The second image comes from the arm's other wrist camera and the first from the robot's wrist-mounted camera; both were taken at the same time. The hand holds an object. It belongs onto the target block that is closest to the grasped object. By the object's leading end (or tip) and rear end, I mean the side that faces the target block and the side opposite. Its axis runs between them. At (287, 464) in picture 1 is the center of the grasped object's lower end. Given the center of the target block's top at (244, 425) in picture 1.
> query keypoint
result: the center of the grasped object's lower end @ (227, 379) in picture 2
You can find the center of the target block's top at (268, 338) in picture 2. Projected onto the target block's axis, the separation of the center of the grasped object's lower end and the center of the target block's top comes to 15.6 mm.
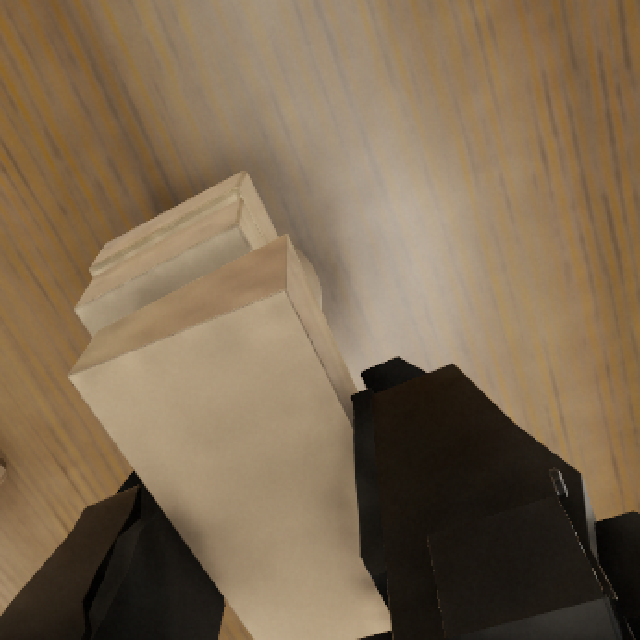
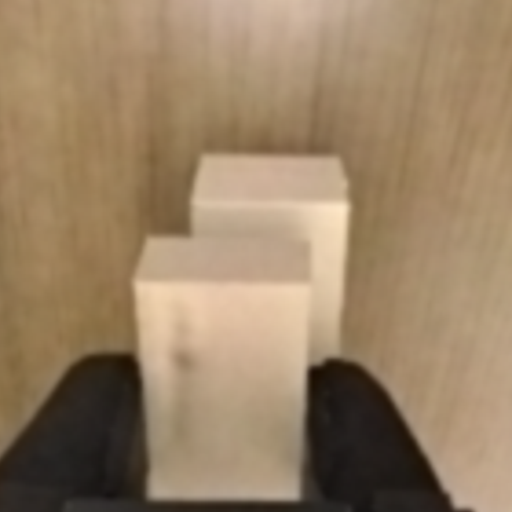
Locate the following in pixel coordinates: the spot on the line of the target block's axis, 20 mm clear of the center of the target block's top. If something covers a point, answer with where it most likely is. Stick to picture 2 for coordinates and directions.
(269, 398)
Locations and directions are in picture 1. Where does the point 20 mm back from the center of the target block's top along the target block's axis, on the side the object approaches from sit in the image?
(233, 493)
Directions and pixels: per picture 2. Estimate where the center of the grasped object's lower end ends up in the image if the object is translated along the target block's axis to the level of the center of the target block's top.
(229, 333)
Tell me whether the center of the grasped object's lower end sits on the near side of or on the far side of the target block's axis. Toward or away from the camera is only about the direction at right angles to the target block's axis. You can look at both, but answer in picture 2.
Near side
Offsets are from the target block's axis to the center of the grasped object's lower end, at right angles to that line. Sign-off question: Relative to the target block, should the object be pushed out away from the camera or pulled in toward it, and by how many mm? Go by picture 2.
Out away from the camera, 1.2 mm
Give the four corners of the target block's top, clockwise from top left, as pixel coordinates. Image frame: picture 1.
(69, 309), (237, 215), (396, 525), (250, 575)
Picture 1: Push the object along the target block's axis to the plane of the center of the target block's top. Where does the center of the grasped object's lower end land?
(290, 413)
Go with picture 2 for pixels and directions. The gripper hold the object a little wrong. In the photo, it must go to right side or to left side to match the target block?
Right side
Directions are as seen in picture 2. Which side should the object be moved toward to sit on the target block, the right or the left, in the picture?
right
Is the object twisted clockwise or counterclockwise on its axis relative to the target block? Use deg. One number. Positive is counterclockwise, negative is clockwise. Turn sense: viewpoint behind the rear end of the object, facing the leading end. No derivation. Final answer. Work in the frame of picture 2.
-1
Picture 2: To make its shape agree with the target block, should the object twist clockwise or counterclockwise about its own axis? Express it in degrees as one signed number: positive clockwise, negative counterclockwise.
-1
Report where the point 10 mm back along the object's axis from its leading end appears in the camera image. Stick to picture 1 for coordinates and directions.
(284, 503)
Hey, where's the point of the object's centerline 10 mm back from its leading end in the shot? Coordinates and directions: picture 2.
(225, 412)
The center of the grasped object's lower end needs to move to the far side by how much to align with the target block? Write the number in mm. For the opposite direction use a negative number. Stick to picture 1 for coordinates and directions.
3.3
